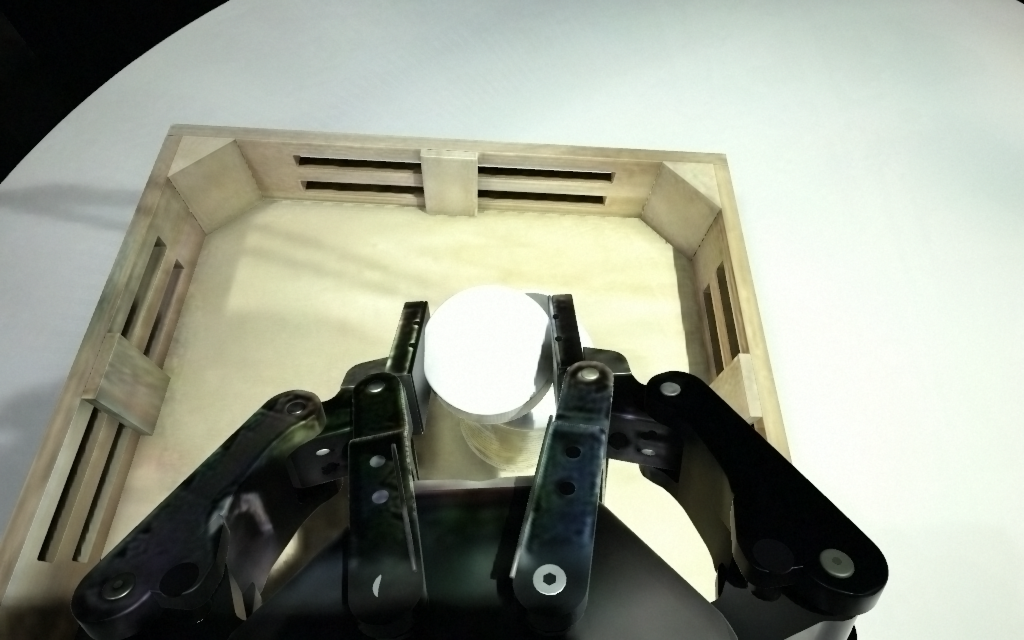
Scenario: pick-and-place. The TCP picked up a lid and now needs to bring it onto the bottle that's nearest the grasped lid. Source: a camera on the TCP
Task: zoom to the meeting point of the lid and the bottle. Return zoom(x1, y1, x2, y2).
zoom(320, 230, 720, 630)
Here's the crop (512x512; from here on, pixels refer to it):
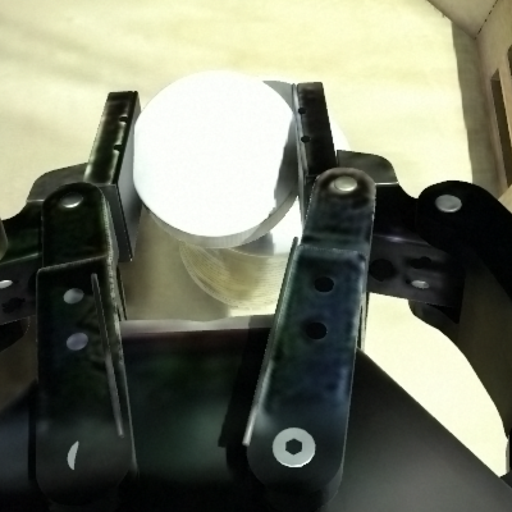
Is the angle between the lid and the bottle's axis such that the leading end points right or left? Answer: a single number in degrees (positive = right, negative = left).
5
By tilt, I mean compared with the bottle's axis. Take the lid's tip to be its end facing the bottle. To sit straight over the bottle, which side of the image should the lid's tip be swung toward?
Left
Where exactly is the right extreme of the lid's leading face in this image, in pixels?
[303, 173]
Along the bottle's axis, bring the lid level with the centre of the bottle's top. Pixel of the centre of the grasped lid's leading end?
[216, 200]
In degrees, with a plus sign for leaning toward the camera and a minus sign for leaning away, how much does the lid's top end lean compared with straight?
+7°
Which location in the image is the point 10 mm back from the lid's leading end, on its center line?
[215, 151]
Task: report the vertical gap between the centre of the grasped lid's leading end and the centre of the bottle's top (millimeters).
22.2
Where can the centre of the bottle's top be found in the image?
[273, 127]
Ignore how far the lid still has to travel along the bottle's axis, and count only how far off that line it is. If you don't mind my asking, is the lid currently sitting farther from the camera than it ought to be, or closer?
closer
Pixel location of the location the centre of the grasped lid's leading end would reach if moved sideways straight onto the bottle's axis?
[281, 87]
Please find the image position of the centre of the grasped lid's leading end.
[218, 164]
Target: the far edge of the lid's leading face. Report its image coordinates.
[229, 88]
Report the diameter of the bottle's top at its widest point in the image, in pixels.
126
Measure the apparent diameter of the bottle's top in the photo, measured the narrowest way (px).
109
